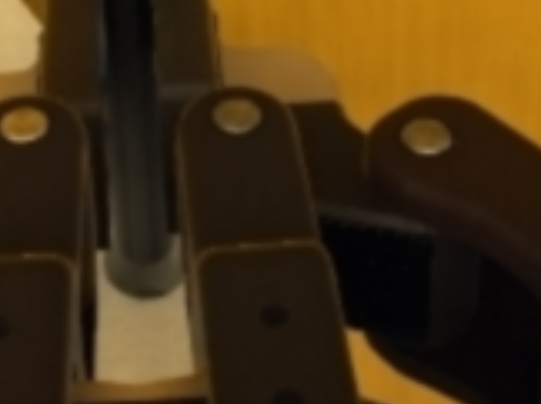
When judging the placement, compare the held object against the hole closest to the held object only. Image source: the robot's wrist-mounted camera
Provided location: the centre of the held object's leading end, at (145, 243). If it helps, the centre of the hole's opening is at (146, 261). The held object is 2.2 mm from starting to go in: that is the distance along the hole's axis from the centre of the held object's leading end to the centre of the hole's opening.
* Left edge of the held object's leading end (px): (114, 244)
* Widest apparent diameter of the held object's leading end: 61 px
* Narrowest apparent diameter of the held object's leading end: 54 px
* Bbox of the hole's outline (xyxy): [103, 224, 189, 299]
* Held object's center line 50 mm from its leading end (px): (130, 39)
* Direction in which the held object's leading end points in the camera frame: [0.04, 0.71, 0.70]
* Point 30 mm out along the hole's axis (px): (142, 135)
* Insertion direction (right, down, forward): [0.02, 0.76, 0.65]
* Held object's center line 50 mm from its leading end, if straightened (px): (138, 19)
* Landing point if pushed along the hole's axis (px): (145, 252)
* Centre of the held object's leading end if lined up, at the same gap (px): (146, 252)
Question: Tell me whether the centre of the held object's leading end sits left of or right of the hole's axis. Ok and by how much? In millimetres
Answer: Left, 0.1 mm
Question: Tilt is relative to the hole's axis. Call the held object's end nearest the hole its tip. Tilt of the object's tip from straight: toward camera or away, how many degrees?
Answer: Away, 4°
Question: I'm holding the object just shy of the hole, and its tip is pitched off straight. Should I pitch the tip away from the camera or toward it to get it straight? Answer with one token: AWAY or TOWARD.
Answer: TOWARD
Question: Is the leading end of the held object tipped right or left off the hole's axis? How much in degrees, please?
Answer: Right, 1°
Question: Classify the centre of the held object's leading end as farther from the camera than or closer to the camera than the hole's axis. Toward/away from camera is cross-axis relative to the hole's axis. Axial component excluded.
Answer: Farther
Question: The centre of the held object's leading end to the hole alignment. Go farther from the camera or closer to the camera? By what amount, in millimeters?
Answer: Closer, 1.6 mm
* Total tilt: 4°
